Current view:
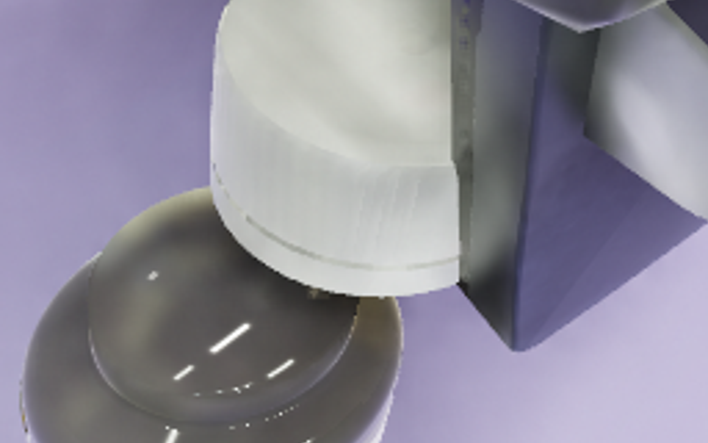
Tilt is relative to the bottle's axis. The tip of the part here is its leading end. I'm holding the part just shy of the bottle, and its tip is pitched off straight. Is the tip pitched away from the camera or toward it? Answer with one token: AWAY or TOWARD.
TOWARD
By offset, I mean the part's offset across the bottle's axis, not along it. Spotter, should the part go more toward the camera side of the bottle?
Yes
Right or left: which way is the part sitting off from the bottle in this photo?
right
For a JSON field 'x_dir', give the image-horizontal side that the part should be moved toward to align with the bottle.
left
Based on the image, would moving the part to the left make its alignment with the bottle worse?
No
